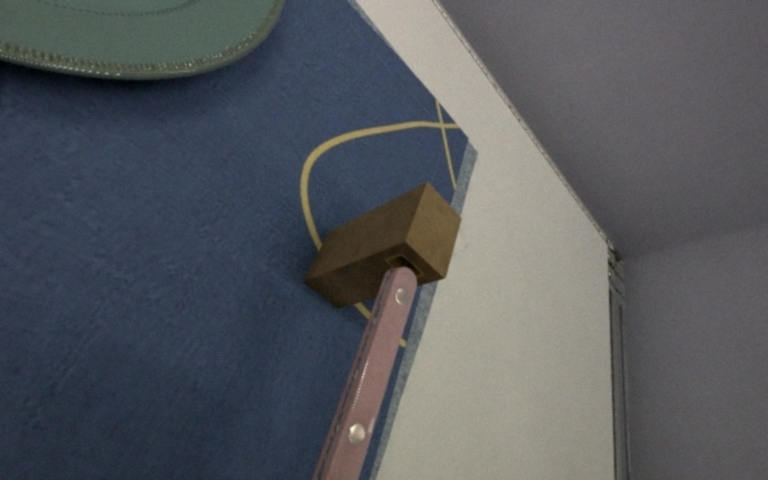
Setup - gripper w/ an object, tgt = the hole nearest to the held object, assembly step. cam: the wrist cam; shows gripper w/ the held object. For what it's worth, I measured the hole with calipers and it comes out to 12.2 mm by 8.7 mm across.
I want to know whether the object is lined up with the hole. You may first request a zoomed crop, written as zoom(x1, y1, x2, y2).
zoom(310, 210, 480, 380)
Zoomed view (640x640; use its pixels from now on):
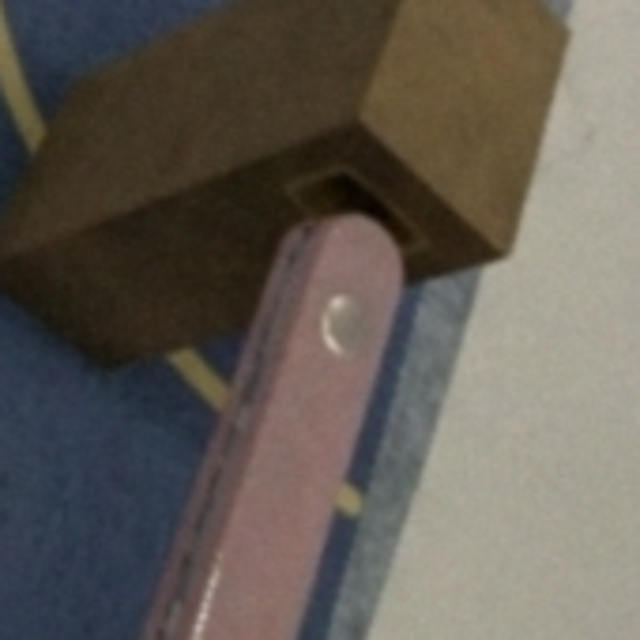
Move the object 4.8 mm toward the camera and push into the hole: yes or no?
No. That move goes the wrong way. Tilt the object's rear end 9 deg toward the camera, pivoting on its leading end. Turn it 2 deg counterclockwise, as seen from its rear end. Move the object 4.8 mm away from the camera. Then guide it straight in.
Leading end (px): (354, 226)
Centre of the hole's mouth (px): (356, 215)
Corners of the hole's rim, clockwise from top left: (288, 191), (347, 170), (423, 240), (364, 258)
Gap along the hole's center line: 4.6 mm
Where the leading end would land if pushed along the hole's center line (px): (366, 191)
